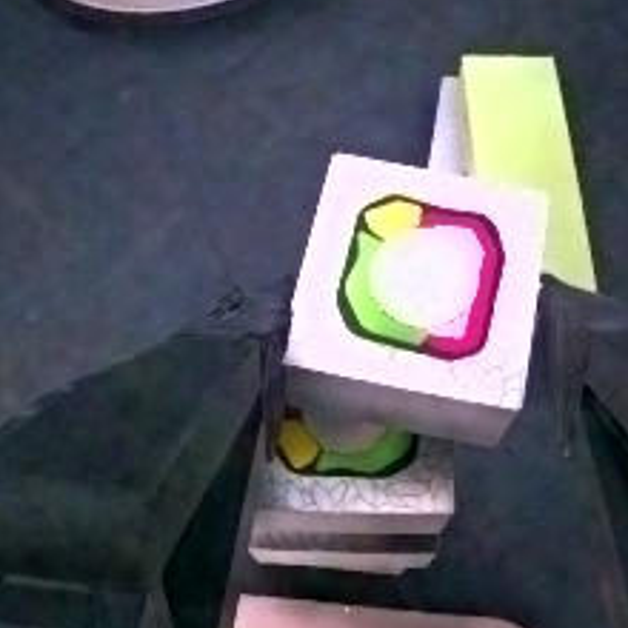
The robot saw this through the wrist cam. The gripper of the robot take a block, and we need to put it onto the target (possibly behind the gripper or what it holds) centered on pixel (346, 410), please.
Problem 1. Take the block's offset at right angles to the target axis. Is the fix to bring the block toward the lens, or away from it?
Toward the lens, 15.3 mm.
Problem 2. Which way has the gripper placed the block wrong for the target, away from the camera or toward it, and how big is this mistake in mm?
Away from the camera, 15.3 mm.
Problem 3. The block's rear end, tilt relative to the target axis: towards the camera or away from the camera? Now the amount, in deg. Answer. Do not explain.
1 degree towards
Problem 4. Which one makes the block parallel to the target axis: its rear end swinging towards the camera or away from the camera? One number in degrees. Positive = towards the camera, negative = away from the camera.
-1
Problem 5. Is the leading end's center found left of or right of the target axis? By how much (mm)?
9.8 mm right
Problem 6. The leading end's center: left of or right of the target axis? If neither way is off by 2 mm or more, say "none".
right
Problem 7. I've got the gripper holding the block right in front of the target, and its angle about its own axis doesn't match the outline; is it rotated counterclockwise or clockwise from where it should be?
It's rotated 11° clockwise from where it should be.
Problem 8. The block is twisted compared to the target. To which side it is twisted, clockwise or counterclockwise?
Clockwise
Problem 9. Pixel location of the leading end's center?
(411, 329)
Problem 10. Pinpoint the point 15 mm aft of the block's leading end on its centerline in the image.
(417, 295)
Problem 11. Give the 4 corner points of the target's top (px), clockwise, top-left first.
(246, 311), (452, 316), (456, 514), (231, 508)
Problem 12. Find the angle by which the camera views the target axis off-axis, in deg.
17
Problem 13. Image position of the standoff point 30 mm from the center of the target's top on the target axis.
(347, 349)
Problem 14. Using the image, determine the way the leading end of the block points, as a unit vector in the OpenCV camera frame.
[-0.02, 0.50, 0.87]
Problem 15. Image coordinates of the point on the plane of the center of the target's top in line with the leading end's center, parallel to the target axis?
(409, 336)
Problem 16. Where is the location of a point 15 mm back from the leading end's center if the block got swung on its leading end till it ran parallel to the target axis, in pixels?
(417, 293)
